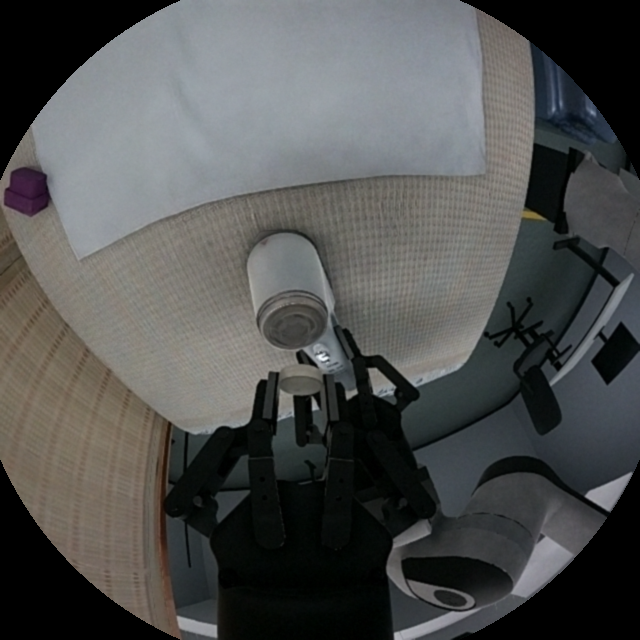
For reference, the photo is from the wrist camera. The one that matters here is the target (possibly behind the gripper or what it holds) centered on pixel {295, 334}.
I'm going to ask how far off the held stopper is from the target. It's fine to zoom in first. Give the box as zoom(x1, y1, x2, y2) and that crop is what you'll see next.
zoom(250, 300, 370, 420)
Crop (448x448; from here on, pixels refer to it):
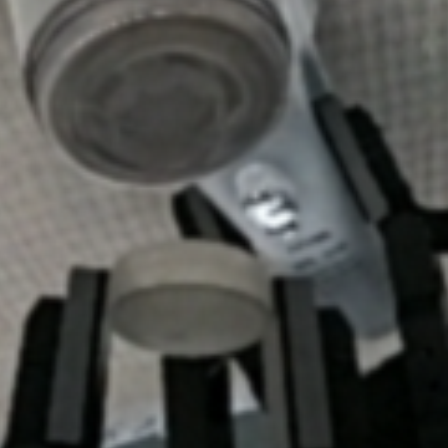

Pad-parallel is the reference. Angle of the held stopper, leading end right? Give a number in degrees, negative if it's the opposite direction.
-0.3

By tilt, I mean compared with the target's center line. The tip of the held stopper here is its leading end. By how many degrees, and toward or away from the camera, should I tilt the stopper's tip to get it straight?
4.6 degrees, away from the camera.

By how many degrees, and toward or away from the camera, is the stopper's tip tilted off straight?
4.6 degrees, toward the camera.

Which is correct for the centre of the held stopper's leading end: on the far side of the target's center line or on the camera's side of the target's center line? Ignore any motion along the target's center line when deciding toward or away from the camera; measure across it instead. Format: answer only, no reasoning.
far side

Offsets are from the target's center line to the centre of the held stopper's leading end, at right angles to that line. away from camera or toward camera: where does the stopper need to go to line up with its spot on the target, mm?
toward camera, 11 mm

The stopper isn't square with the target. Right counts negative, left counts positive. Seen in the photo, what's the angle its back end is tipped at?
9.6°

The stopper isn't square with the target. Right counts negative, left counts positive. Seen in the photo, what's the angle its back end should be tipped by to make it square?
-9.6°
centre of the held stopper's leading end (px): (189, 283)
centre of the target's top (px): (169, 130)
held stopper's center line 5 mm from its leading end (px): (189, 307)
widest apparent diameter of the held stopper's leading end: 164 px
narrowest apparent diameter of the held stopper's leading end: 79 px
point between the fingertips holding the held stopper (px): (188, 330)
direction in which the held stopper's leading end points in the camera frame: [-0.03, -0.74, 0.67]
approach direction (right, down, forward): [-0.20, -0.67, 0.72]
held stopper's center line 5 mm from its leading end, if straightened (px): (193, 305)
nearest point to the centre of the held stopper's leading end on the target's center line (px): (190, 246)
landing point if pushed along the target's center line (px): (169, 168)
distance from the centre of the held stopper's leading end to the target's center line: 11 mm
